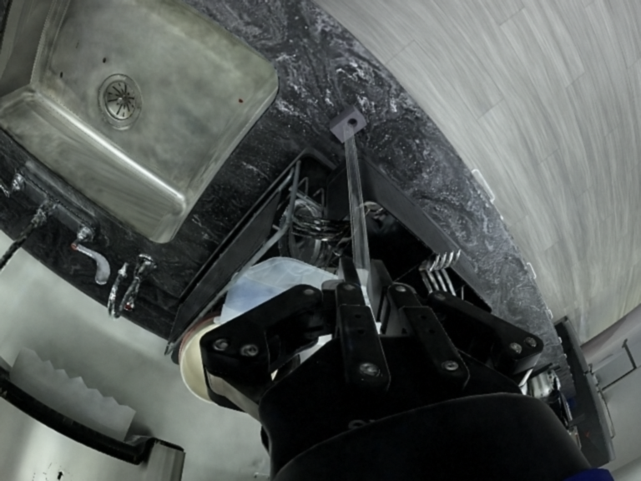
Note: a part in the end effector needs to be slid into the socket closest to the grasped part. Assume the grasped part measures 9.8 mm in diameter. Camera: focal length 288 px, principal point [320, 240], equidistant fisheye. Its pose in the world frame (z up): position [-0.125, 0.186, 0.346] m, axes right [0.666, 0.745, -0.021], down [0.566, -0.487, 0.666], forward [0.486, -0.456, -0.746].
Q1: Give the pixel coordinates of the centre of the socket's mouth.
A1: [352, 123]
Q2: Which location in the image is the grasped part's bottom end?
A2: [347, 126]
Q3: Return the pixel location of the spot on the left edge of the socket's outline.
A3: [347, 124]
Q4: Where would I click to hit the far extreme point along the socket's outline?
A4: [353, 127]
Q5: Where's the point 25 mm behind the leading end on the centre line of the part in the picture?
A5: [349, 137]
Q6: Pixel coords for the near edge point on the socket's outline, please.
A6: [351, 118]
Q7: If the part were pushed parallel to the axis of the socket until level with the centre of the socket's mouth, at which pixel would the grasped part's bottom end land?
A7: [347, 123]
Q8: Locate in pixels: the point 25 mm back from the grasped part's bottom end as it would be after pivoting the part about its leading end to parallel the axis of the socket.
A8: [349, 135]
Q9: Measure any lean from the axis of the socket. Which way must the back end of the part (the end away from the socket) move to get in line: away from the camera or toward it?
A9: Toward it
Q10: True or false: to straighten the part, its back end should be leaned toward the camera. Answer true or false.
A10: true
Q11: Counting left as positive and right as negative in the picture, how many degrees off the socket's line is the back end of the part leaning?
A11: 2°
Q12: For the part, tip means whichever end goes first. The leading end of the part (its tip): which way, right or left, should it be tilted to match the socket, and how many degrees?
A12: Left, 2°
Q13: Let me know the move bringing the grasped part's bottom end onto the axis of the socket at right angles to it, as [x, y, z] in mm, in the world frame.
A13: [3.9, 4.4, 0.0]
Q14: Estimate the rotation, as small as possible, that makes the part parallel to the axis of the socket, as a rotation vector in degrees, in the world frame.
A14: [-5, -5, 0]
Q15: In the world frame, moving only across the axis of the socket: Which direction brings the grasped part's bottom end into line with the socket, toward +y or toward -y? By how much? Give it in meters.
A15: +y, 0.0044 m
